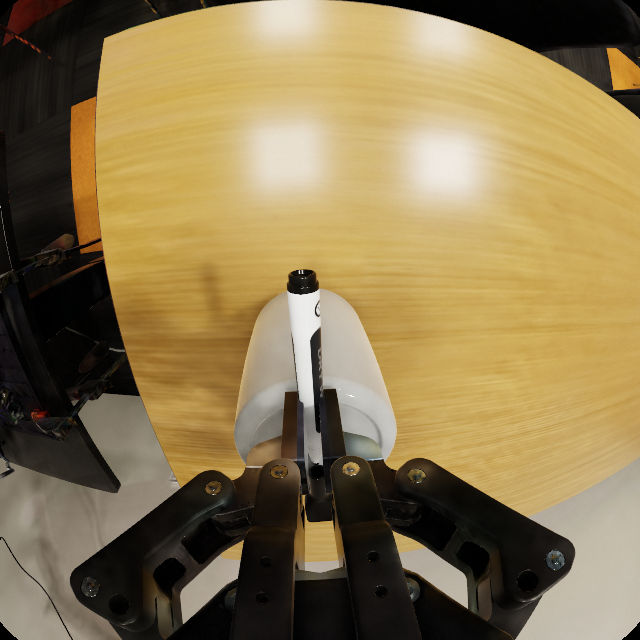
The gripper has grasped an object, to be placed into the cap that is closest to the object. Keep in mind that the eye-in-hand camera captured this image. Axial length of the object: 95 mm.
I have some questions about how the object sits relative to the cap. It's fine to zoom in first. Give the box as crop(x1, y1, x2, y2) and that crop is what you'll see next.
crop(280, 390, 380, 490)
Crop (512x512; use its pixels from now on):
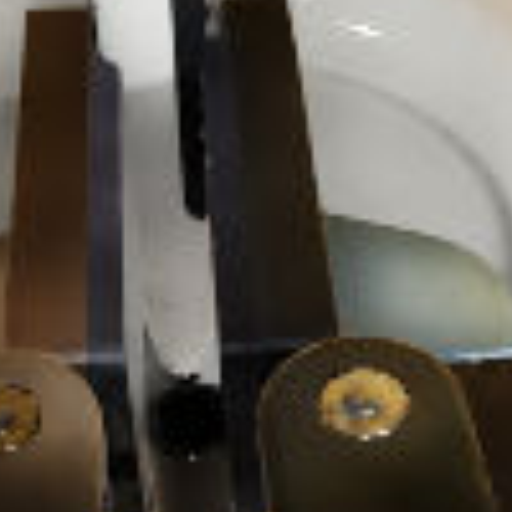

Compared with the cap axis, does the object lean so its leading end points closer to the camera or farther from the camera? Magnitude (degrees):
2 deg farther

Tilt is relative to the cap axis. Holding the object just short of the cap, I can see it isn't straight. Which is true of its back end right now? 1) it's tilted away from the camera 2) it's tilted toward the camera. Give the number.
2

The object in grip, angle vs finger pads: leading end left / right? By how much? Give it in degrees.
0 deg

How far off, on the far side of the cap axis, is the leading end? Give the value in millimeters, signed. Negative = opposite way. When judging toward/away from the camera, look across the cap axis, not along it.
1.9

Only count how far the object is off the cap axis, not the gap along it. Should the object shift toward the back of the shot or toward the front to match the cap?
Toward the front
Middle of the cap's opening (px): [193, 418]
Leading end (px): [186, 386]
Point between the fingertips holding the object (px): [164, 96]
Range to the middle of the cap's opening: 15.5 cm
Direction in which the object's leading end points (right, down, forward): [0.04, 0.90, 0.44]
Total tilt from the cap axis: 3 deg
